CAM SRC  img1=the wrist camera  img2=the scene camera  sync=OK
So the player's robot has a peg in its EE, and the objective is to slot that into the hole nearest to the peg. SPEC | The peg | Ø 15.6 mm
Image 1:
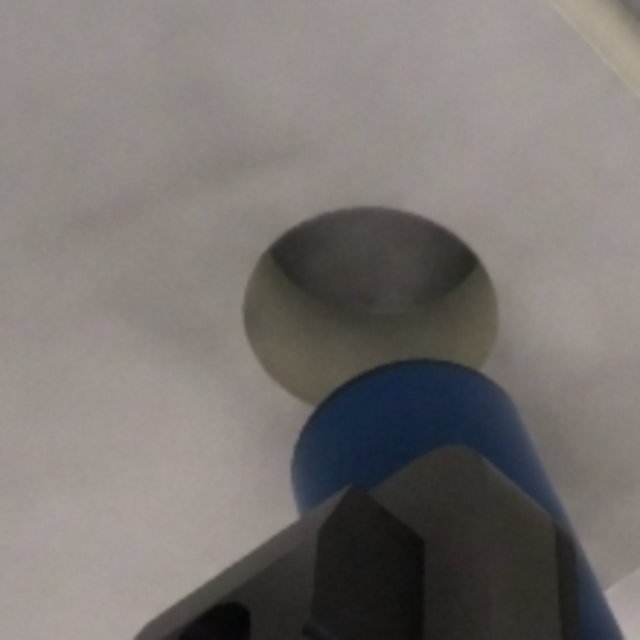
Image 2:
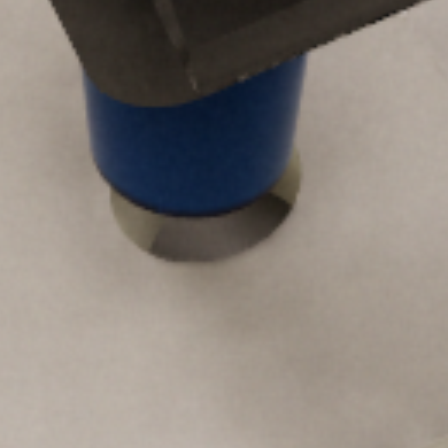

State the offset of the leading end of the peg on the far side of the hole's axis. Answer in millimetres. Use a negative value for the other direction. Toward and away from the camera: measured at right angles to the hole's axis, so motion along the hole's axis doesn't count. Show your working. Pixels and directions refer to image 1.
Image 1: leading end at (409, 461), hole at (370, 317)
Image 2: leading end at (191, 140), hole at (204, 179)
Let g be the gap along the axis, d the offset away from image 1's camera, and s the offset to the right in image 1
s ≈ 3.0 mm
In image 1 it looks 9.1 mm out along the axis: 0.56 g + 0.83 d - 0.02 s = 9.1
In image 2 it looks 3.1 mm out along the axis: 0.62 g - 0.61 d - 0.49 s = 3.1
Solving: g = 11.0 mm, d = 3.6 mm
So: +3.6

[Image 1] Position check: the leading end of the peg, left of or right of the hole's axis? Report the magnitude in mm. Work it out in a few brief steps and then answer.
Leading end at (409, 461), hole at (370, 317)
Gap along the axis ≈ 11.1 mm
Pushed straight in, it lands at (411, 363)
Its miss has a component of 42.9 px right
Scale that way ≈ 14.55 px/mm
Offset = 42.9 / 14.55 = 2.9 mm
So: right, 2.9 mm

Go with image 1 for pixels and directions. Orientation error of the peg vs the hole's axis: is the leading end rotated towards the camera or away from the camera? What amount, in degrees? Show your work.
Leading end at (409, 461)
10 mm back along its center line: (439, 546)
If it were straight, that would be at (407, 562)
The difference has a component of 14.2 px towards the camera
At about 12.67 px/mm, that's 14.2 / 12.67 = 1.1 mm
Its back end leans asin(1.1 / 10) = 6° that way, so its leading end points away from the camera
So: away, 6 degrees
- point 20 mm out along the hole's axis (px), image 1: (360, 502)
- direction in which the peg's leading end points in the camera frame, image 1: [-0.22, -0.46, 0.86]
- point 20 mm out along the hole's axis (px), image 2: (151, 16)
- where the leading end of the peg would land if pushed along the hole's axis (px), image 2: (217, 219)

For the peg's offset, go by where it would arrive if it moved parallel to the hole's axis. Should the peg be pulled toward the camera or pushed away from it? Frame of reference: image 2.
pushed

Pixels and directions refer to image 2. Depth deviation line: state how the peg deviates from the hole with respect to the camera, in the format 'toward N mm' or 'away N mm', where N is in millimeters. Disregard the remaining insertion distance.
toward 4.7 mm
